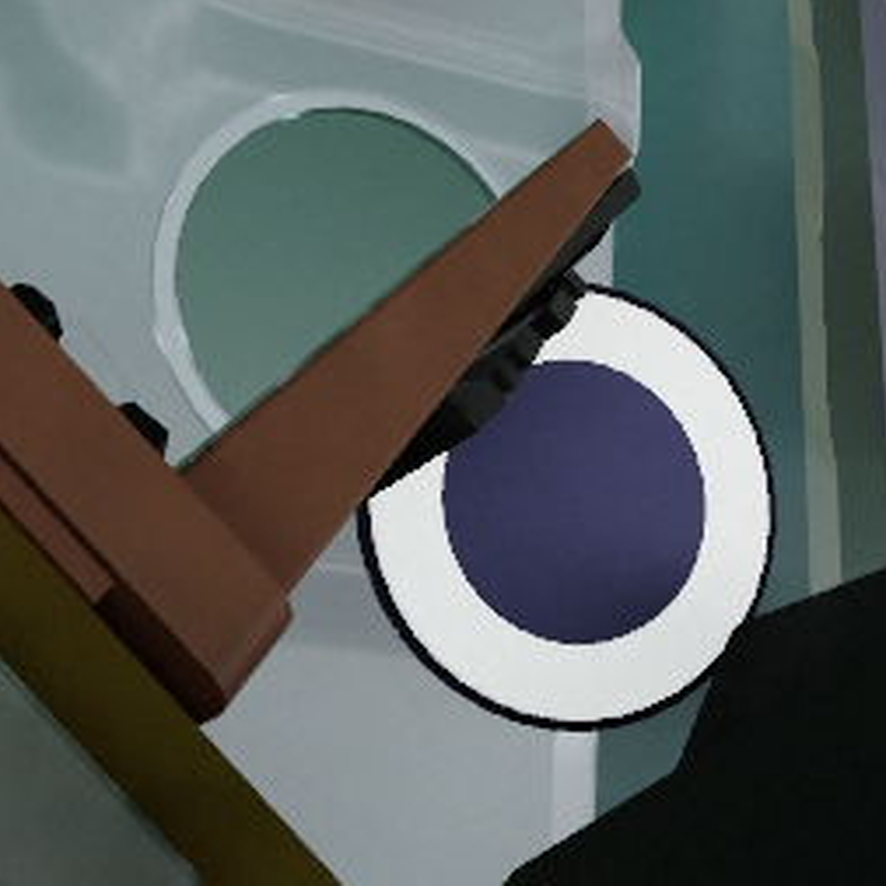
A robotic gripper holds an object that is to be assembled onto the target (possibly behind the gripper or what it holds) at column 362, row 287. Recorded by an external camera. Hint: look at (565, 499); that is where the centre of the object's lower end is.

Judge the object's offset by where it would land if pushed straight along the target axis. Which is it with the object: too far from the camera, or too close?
Too far from the camera, 6.5 mm.
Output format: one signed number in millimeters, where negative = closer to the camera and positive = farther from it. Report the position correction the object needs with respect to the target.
-6.5
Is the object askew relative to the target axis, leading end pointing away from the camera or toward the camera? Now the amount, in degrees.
Away, 9°
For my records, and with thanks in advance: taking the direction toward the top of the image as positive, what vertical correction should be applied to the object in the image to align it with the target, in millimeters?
+27.3 mm
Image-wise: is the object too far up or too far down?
Too far down
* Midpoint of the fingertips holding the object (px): (694, 423)
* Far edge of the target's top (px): (538, 236)
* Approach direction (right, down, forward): [-0.32, 0.24, 0.92]
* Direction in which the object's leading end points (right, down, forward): [-0.19, 0.18, 0.97]
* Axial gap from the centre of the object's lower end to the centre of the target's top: 14.8 mm
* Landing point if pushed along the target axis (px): (494, 509)
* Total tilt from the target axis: 9°
